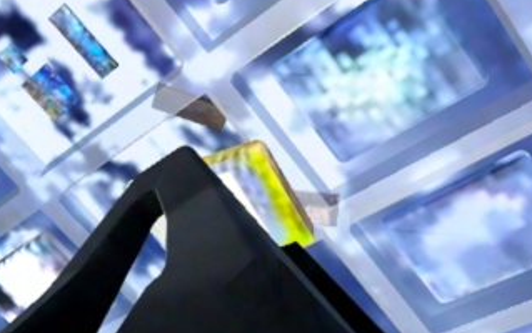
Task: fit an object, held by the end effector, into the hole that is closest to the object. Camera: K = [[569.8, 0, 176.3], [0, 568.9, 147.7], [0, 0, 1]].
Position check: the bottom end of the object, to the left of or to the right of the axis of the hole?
Right

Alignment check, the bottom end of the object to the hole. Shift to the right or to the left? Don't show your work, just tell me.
Left

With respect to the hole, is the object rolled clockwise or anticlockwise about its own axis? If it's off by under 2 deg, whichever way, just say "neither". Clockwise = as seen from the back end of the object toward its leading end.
Clockwise

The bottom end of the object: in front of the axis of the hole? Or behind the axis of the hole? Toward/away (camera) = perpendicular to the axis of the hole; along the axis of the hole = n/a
In front

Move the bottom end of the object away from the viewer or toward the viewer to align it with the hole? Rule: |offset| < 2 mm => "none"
Away

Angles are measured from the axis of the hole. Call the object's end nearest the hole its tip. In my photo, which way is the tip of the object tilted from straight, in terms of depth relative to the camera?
Toward the camera

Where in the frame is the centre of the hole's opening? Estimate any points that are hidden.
(176, 207)

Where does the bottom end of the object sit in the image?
(220, 203)

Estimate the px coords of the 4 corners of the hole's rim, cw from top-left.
(55, 197), (205, 92), (308, 218), (153, 300)

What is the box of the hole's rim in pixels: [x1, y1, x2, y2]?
[55, 92, 308, 300]

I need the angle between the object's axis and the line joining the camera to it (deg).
45

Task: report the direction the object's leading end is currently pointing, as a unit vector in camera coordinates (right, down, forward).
[0.20, -0.62, 0.76]

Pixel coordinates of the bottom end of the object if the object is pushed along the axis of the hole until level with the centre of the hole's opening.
(223, 190)
